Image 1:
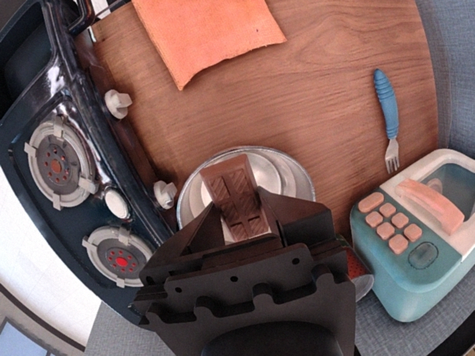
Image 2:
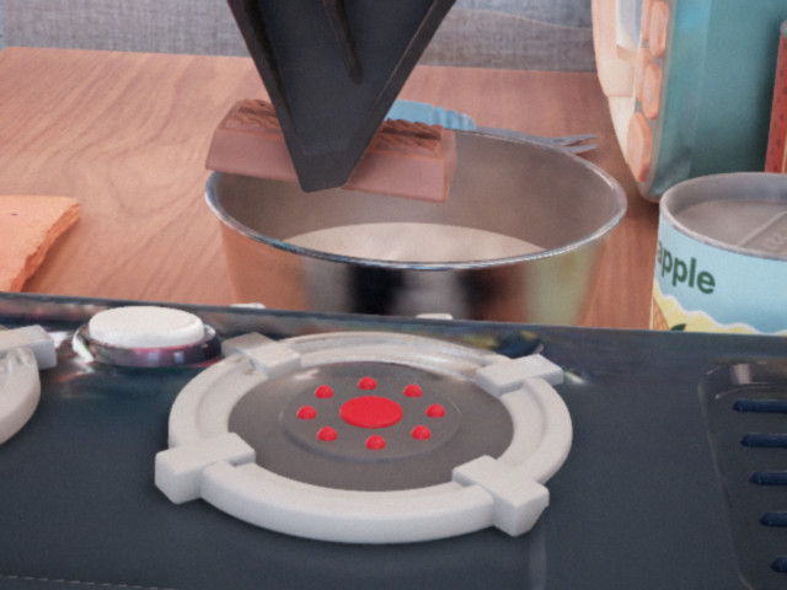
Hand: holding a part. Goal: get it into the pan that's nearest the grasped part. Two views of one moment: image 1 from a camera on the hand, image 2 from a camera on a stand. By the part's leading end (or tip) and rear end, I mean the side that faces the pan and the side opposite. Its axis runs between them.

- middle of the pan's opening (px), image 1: (249, 217)
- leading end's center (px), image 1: (237, 199)
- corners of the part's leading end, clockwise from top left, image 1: (198, 169), (246, 152), (269, 223), (230, 236)
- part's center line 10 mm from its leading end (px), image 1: (239, 207)
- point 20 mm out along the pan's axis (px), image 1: (254, 232)
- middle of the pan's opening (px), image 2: (416, 186)
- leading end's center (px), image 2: (333, 166)
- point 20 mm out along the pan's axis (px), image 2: (418, 118)
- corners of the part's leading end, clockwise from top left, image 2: (230, 131), (457, 163), (445, 204), (202, 169)
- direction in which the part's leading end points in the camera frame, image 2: [-0.10, 0.91, 0.41]
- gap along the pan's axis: 0.0056 m
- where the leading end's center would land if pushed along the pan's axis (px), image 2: (333, 185)
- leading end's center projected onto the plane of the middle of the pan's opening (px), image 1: (236, 196)
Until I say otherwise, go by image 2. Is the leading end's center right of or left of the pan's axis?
left
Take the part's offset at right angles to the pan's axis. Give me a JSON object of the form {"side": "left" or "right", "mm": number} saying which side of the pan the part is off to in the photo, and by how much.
{"side": "left", "mm": 23.3}
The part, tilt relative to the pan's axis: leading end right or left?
left
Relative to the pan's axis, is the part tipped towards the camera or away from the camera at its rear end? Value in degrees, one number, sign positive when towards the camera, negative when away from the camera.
1
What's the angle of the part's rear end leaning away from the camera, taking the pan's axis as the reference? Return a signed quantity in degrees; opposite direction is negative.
-1
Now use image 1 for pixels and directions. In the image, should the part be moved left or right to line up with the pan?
Right
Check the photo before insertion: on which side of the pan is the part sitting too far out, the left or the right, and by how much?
The left, 5.5 mm
